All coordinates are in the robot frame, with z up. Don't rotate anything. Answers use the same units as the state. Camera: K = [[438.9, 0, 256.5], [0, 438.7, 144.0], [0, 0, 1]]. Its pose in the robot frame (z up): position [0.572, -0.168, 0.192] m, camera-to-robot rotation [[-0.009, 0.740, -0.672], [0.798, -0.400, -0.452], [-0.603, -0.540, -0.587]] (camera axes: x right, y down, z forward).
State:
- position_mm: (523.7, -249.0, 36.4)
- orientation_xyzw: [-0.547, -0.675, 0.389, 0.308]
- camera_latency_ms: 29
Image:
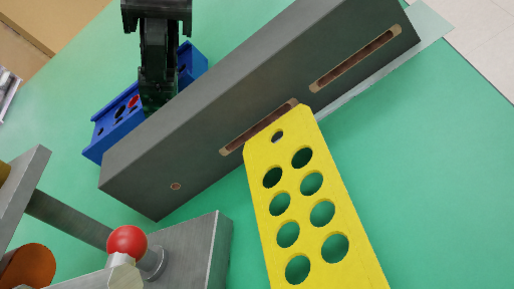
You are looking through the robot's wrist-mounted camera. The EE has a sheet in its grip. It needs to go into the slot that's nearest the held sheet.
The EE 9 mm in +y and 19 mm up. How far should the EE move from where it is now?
(0.0, 9.0, 19.0)

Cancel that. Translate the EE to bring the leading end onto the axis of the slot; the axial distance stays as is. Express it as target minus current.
(3.1, -15.1, -7.8)
